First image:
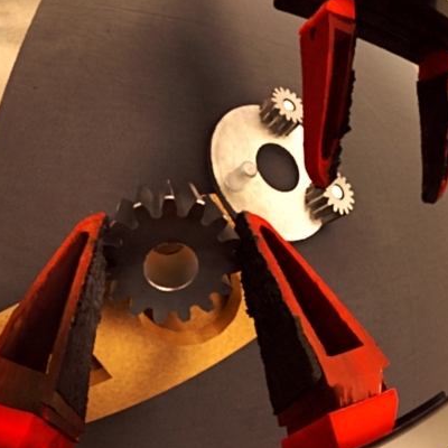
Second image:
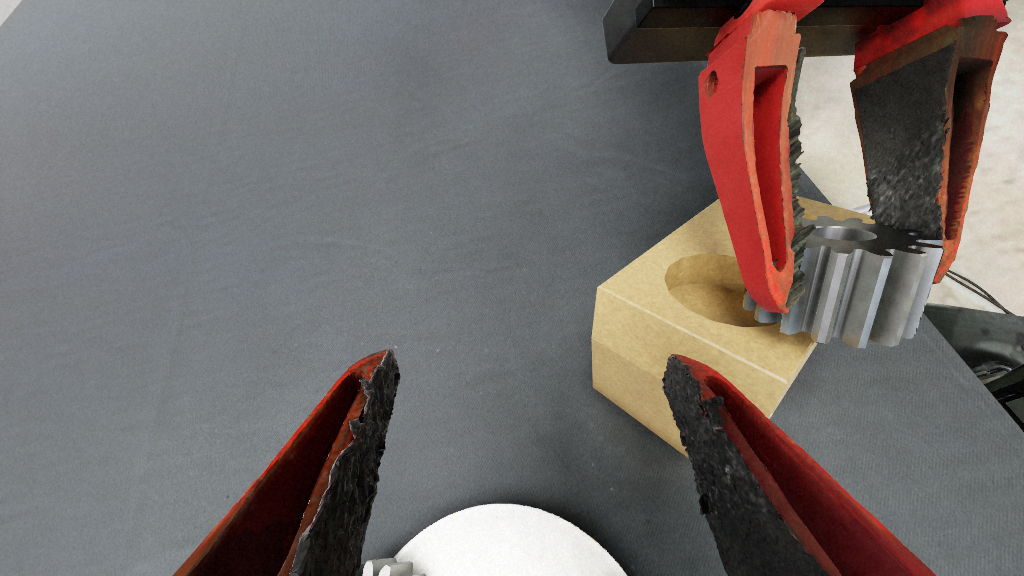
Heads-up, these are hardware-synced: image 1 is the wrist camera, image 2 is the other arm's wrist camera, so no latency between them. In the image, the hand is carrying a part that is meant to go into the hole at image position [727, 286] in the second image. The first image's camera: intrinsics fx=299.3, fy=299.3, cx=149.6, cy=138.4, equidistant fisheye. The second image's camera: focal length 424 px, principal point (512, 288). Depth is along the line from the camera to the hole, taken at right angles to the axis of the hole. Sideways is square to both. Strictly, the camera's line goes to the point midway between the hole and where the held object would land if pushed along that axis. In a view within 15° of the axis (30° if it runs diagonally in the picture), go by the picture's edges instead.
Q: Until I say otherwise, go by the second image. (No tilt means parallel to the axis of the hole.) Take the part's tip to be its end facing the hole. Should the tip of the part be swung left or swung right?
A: It should be swung left.
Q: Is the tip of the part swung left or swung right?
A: It's swung right.
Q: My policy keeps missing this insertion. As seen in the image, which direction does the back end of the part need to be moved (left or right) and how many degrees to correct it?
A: Right, 10 degrees
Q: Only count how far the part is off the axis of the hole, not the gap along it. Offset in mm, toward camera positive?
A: 10.7 mm
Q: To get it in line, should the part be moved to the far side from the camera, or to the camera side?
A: To the far side from the camera, 10.7 mm.
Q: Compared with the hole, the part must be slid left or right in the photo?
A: Left
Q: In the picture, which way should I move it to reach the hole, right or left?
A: left
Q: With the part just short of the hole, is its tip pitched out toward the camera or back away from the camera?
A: Out toward the camera
